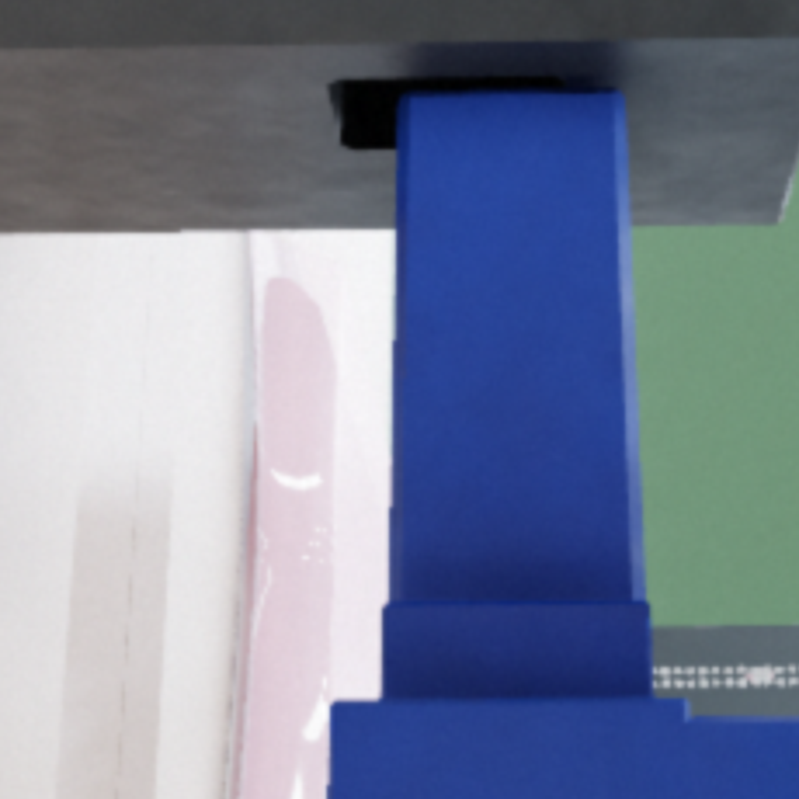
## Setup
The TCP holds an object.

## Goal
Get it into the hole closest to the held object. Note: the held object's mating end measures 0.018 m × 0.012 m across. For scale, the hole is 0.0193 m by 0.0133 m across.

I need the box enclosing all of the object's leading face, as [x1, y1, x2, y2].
[397, 81, 625, 149]

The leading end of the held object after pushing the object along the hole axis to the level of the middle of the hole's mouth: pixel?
(512, 104)

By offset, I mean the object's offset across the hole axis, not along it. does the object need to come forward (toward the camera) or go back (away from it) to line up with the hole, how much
back, 1.8 mm

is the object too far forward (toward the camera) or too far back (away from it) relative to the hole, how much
too far forward, 1.8 mm

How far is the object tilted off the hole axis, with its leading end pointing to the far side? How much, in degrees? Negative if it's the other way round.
0

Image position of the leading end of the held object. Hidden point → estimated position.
(512, 117)

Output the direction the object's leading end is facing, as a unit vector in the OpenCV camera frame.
[0.00, -0.89, 0.46]

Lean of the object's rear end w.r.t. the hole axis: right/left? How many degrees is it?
0°

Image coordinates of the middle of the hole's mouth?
(449, 114)

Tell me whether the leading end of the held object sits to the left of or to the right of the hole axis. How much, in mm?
Right, 5.1 mm

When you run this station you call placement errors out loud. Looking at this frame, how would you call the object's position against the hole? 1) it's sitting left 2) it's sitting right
2

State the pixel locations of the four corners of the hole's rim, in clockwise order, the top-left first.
(325, 79), (567, 75), (565, 147), (341, 150)

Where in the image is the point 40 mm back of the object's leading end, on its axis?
(517, 615)

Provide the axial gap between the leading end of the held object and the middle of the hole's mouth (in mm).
1.2 mm

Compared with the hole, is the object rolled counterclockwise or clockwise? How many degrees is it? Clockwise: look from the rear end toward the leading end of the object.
0°
